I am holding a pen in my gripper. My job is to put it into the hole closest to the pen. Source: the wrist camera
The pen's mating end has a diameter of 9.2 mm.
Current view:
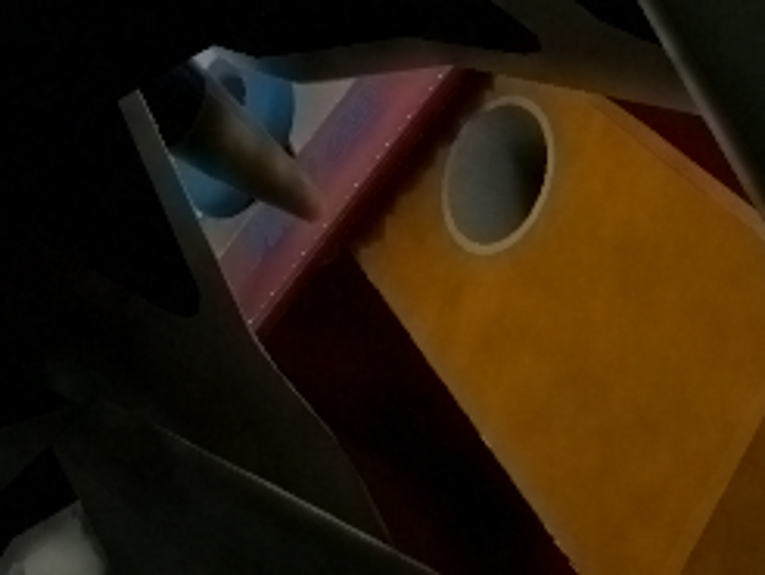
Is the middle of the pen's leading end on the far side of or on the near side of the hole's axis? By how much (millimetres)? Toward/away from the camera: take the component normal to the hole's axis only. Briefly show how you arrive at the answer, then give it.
Leading end at (317, 209), hole at (496, 172)
Gap along the axis ≈ 17.1 mm
Pushed straight in, it lands at (460, 305)
Its miss has a component of 20.1 px to the near side
Scale that way ≈ 7.3 px/mm
Offset = 20.1 / 7.3 = 2.8 mm
Answer: 2.8 mm to the near side
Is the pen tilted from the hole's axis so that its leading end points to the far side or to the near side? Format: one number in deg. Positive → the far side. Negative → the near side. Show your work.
Leading end at (317, 209)
10 mm back along its center line: (242, 152)
If it were straight, that would be at (232, 152)
The difference has a component of 7.8 px to the near side
At about 5.75 px/mm, that's 7.8 / 5.75 = 1.4 mm
Its tail end leans asin(1.4 / 10) = 8° that way, so its leading end points to the far side
Answer: +8
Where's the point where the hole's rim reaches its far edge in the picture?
(456, 149)
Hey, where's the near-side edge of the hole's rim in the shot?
(539, 197)
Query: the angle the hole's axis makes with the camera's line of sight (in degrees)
54
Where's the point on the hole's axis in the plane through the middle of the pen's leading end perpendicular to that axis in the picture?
(360, 79)
